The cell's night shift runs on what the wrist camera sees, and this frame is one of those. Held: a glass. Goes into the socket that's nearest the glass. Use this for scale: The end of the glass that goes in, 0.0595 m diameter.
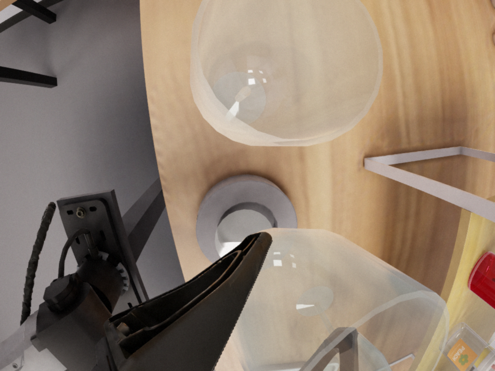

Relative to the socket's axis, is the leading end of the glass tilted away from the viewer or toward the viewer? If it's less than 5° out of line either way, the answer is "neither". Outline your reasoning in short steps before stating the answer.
Leading end at x=245, y=239
50 mm back along its center line: x=257, y=253
If it were straight, that would be at x=252, y=266
The difference has a component of 9.8 px toward the viewer
At about 1.04 px/mm, that's 9.8 / 1.04 = 9.4 mm
Its back end leans asin(9.4 / 50) = 11° that way, so its leading end points away from the viewer
Final answer: Away
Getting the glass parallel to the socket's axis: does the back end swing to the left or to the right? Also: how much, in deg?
8° left
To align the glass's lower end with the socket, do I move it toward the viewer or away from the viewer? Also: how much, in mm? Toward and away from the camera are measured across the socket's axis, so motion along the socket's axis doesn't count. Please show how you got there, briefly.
Leading end at x=245, y=239, socket at x=247, y=230
Gap along the axis ≈ 21.4 mm
Pushed straight in, it lands at x=242, y=230
Its miss has a component of 1.9 px toward the viewer
Scale that way ≈ 0.85 px/mm
Offset = 1.9 / 0.85 = 2.2 mm
Final answer: 2.2 mm away
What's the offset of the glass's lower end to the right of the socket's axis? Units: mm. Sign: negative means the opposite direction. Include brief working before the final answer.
Leading end at x=245, y=239, socket at x=247, y=230
Gap along the axis ≈ 21.4 mm
Pushed straight in, it lands at x=242, y=230
Its miss has a component of 4.8 px to the left
Scale that way ≈ 0.94 px/mm
Offset = 4.8 / 0.94 = 5.1 mm
Final answer: -5.1
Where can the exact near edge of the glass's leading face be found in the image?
x=236, y=210
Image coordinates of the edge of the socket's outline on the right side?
x=277, y=222
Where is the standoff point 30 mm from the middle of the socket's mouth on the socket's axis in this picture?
x=251, y=243
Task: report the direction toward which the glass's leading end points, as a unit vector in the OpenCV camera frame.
[-0.20, -0.03, 0.98]
